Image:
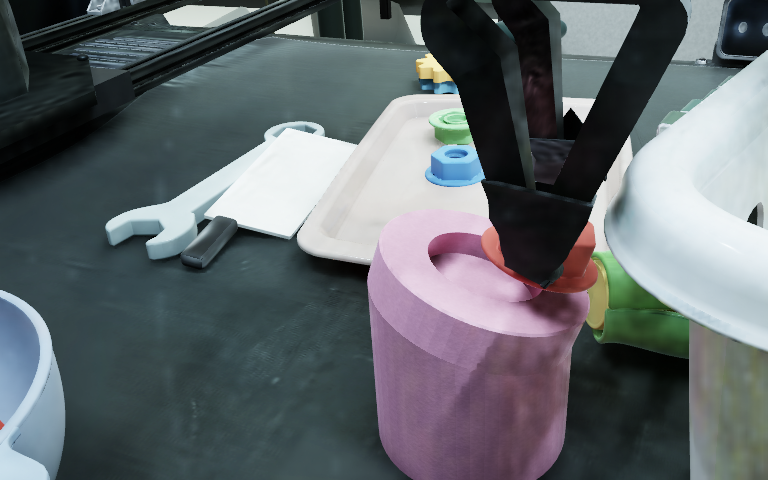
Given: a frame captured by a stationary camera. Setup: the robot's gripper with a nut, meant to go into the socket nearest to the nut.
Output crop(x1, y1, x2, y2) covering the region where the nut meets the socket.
crop(340, 140, 680, 480)
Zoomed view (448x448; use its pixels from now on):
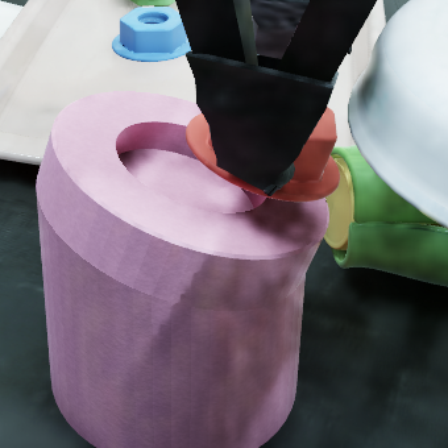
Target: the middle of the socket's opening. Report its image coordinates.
[191, 164]
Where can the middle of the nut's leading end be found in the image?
[260, 157]
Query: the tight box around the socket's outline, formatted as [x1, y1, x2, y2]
[115, 121, 267, 212]
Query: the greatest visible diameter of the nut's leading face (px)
162 px
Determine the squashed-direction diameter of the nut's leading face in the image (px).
71 px
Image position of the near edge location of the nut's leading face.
[248, 193]
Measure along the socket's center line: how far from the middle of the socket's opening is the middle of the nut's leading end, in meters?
0.0082 m
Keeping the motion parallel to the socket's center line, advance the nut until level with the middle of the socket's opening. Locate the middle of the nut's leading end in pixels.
[247, 187]
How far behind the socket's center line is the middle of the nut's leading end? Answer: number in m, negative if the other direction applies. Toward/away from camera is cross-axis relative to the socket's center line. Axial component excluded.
-0.0001
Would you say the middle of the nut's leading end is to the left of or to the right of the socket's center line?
Right
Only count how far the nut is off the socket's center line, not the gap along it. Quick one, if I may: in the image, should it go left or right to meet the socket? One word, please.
left
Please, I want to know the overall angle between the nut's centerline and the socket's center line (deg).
1.5 degrees
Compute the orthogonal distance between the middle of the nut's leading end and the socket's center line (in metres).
0.0133 m
